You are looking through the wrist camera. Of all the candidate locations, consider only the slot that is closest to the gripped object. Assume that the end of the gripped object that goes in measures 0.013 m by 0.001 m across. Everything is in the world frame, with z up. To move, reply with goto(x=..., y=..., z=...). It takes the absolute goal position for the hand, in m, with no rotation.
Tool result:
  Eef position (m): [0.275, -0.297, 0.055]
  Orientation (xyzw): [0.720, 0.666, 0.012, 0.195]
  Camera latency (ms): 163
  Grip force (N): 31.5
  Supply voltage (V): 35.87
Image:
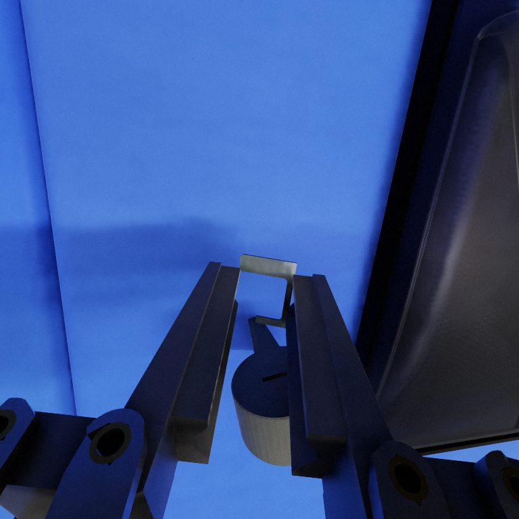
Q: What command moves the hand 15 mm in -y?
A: goto(x=0.275, y=-0.312, z=0.055)
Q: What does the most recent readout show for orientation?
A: [0.720, 0.666, 0.012, 0.195]
